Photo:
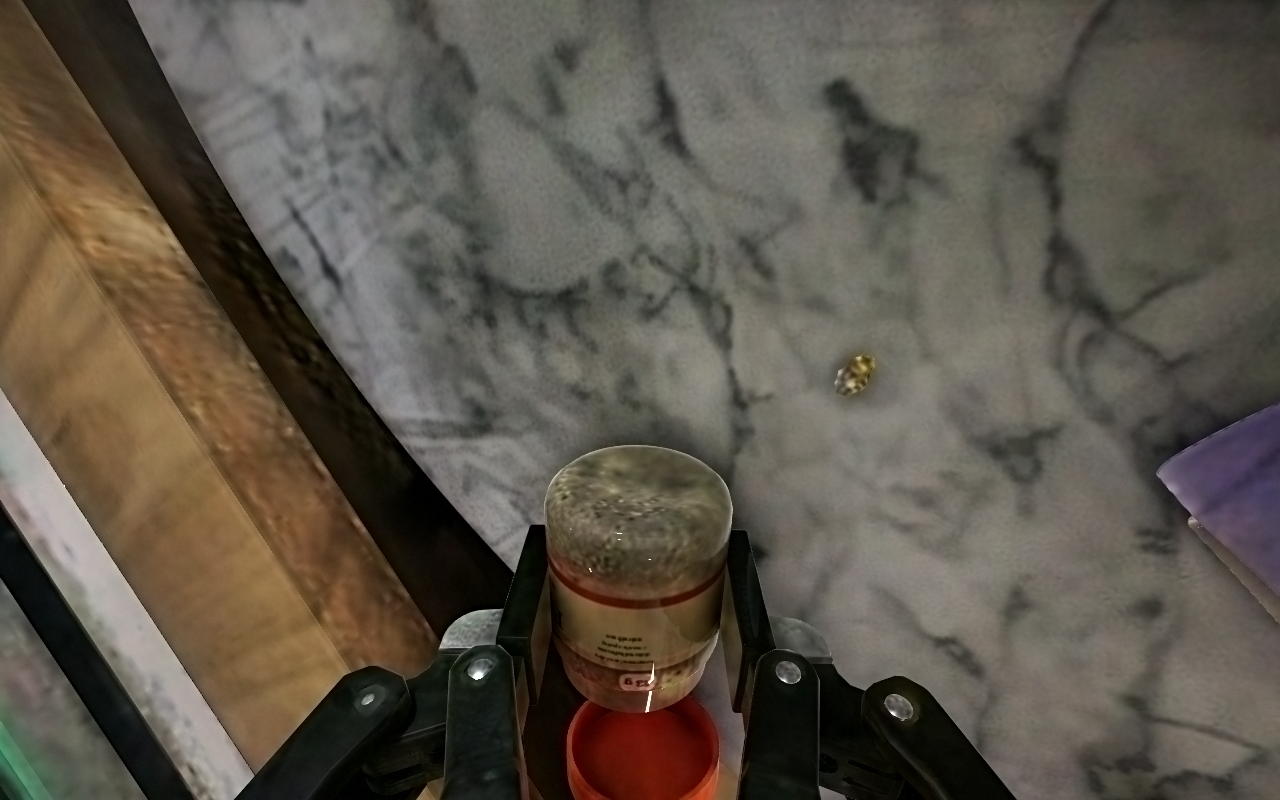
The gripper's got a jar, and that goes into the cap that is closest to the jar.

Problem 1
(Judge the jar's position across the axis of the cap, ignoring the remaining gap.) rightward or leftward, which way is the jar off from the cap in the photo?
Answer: leftward
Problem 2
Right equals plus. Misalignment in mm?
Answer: -3 mm
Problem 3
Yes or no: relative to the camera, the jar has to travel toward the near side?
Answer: Yes
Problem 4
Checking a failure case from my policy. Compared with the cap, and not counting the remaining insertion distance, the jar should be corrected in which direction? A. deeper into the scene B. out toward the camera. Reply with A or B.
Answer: B
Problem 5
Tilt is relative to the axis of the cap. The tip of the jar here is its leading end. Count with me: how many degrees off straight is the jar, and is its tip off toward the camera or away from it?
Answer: 7 degrees, away from the camera.
